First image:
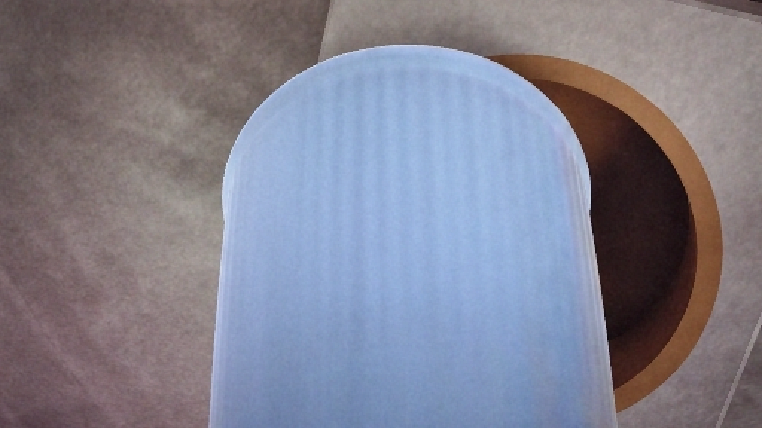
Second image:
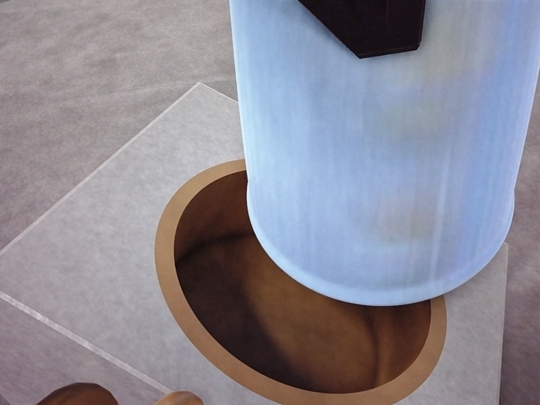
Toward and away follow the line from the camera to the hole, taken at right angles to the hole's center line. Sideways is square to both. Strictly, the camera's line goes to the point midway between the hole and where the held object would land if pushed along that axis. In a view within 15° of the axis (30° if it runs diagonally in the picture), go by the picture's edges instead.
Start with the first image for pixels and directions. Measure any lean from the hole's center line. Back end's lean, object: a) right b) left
a

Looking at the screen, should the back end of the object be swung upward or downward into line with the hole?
upward

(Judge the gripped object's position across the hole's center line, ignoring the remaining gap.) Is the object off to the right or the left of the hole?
It's off to the left.

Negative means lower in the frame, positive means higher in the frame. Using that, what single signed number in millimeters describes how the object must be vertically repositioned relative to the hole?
-12.9 mm

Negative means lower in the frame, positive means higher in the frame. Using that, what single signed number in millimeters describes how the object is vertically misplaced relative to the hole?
+12.9 mm
